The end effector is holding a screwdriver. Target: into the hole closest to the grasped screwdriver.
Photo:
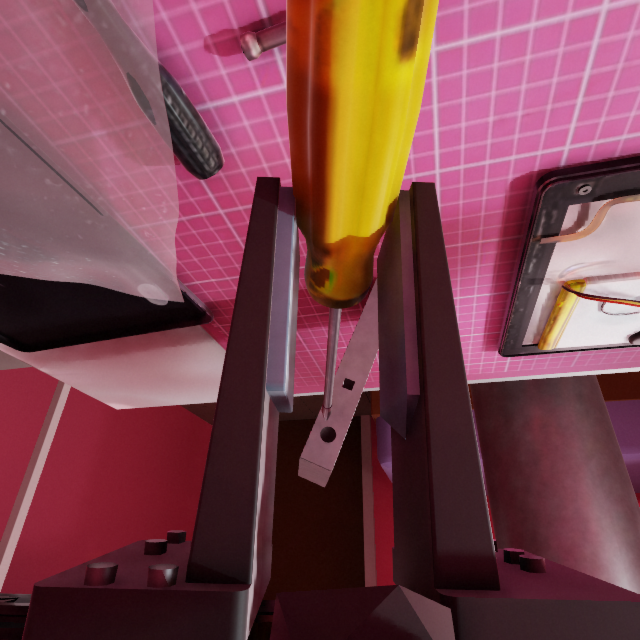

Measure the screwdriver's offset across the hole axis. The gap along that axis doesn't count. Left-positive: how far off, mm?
2.7 mm
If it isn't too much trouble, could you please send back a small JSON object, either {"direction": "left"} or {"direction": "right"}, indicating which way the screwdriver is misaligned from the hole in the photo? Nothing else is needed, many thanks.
{"direction": "left"}
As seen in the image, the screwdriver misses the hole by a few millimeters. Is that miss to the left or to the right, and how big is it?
To the left, 2.7 mm
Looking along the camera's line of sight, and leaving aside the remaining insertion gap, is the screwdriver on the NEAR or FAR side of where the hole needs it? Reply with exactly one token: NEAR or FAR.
FAR
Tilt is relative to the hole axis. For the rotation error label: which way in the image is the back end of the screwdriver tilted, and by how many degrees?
Left, 3°
